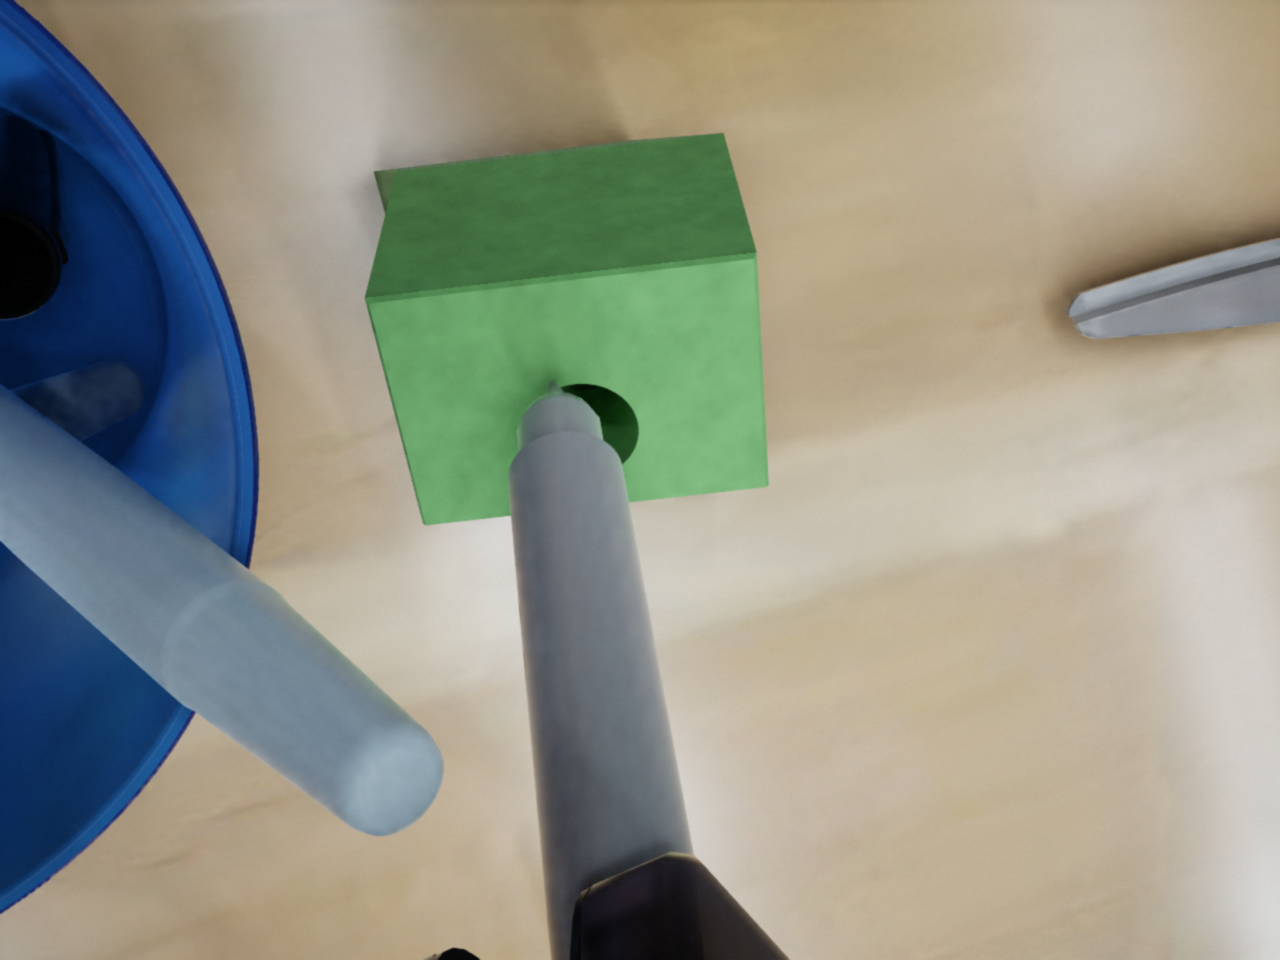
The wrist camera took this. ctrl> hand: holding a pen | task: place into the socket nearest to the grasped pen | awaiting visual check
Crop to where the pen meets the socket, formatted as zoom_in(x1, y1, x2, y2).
zoom_in(270, 150, 860, 740)
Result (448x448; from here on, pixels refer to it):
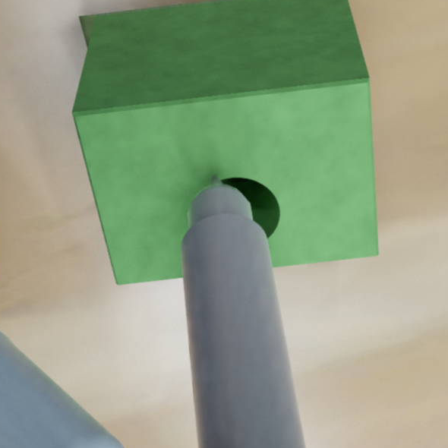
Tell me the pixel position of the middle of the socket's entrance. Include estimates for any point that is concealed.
[236, 214]
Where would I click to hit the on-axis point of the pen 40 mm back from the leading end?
[244, 393]
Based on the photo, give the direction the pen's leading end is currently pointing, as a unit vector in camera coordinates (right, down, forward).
[-0.13, -0.66, 0.74]
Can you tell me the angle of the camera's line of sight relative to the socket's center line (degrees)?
34°
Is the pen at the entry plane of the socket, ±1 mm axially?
yes
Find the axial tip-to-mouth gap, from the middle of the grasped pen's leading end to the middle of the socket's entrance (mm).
0.2 mm
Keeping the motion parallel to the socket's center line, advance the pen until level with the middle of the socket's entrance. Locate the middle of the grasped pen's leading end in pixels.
[214, 177]
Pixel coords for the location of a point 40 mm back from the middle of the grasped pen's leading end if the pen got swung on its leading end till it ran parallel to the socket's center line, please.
[214, 373]
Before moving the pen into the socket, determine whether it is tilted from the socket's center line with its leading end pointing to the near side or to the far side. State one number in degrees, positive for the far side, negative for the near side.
-5
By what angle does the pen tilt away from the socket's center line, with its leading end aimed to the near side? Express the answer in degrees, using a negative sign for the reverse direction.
5
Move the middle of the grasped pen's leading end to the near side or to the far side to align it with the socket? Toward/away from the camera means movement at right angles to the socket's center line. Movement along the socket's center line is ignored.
far side
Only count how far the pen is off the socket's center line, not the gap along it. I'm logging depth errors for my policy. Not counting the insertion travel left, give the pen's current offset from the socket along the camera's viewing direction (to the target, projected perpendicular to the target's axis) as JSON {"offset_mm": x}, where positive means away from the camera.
{"offset_mm": -6.4}
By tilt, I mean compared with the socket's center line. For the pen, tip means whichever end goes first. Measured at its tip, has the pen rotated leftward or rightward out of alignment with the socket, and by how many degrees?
Leftward, 5°
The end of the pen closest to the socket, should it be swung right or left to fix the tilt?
It should be swung right.
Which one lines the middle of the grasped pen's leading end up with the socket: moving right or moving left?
right
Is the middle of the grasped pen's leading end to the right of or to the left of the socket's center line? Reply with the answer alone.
left
